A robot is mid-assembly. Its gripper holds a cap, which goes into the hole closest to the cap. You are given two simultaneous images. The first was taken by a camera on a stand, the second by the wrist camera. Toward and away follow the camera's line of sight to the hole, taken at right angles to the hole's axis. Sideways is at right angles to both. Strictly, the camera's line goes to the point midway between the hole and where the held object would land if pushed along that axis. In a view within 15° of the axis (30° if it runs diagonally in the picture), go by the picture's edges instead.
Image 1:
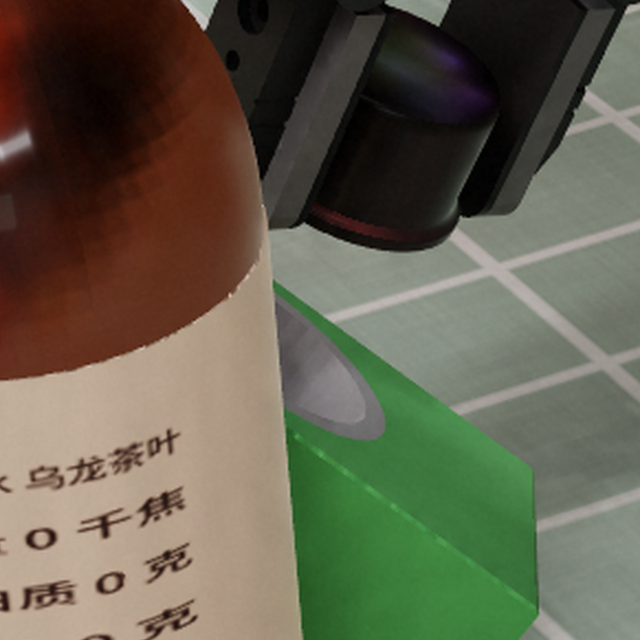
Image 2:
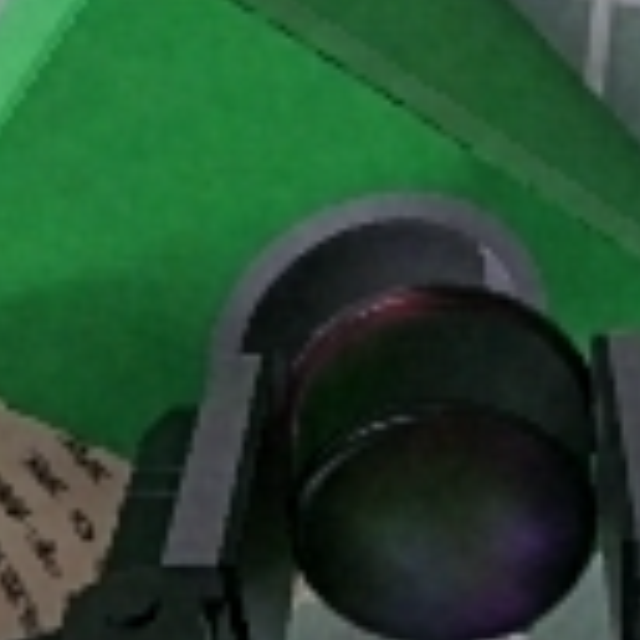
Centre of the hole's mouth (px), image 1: [264, 338]
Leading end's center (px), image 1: [344, 179]
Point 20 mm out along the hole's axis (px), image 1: [351, 230]
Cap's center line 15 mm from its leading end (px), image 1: [386, 92]
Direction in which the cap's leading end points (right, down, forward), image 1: [-0.34, 0.77, 0.54]
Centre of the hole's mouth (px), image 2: [382, 352]
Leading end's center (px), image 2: [441, 416]
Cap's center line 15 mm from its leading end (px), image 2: [442, 503]
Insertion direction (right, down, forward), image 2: [-0.31, -0.55, 0.78]
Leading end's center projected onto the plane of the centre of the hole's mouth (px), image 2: [375, 308]
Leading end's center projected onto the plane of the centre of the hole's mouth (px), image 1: [240, 309]
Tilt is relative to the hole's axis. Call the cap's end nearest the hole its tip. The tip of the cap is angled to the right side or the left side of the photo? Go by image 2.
It is angled to the right side.
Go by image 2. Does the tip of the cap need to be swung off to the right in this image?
No.
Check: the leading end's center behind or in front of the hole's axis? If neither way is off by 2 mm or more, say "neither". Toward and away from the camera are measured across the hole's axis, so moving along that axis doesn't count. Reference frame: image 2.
In front
